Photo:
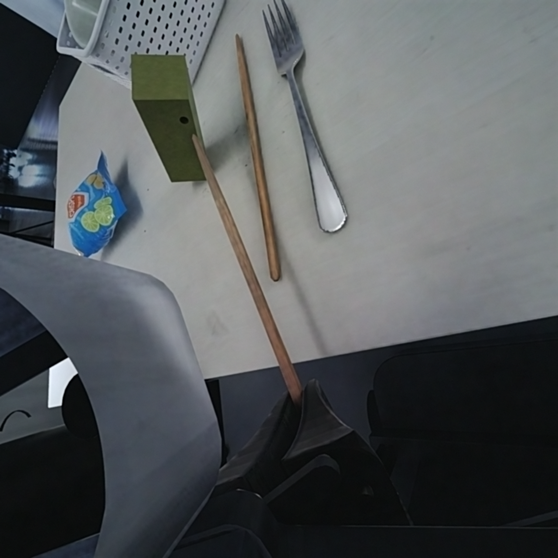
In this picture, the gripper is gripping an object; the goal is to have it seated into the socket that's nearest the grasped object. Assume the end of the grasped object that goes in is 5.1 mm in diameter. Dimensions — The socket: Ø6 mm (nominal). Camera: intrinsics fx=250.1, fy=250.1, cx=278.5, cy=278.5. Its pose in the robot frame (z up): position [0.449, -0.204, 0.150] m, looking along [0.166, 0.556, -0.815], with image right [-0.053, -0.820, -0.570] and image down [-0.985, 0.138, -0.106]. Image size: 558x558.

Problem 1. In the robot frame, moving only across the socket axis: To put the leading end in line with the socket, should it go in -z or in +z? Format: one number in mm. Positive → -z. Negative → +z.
-6.4

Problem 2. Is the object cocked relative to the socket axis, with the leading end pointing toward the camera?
No

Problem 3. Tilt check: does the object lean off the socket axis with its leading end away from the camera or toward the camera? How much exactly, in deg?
Away, 9 degrees

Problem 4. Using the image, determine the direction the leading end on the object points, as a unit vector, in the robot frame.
[0.93, 0.37, 0.06]

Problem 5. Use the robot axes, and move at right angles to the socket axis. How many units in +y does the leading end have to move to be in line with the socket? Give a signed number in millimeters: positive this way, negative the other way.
1.0

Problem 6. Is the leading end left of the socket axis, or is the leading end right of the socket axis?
Right

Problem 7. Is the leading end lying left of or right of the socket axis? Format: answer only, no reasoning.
Right

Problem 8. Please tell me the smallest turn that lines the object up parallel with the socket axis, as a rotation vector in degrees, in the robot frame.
[0, 3, -14]

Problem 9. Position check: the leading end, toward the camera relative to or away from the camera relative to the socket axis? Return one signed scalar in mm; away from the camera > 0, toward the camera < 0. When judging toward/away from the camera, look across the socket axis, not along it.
3.2

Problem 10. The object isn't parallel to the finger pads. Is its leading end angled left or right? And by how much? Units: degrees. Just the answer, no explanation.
0 degrees

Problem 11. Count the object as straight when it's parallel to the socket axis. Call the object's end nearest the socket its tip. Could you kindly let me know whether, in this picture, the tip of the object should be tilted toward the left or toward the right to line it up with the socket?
The tip should be tilted toward the right.

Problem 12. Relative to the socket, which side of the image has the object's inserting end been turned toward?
Left

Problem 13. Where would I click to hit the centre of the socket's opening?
(184, 120)

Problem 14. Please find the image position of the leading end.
(193, 134)

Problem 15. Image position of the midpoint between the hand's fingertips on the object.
(306, 400)

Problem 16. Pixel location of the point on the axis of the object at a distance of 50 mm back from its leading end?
(214, 187)

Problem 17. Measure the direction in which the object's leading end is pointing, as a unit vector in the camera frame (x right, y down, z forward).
[-0.38, -0.87, 0.31]

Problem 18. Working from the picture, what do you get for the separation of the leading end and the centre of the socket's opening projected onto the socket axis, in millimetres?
8.8 mm

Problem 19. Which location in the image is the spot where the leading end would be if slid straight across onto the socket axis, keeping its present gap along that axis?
(185, 130)

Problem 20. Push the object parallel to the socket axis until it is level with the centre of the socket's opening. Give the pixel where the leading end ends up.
(192, 124)
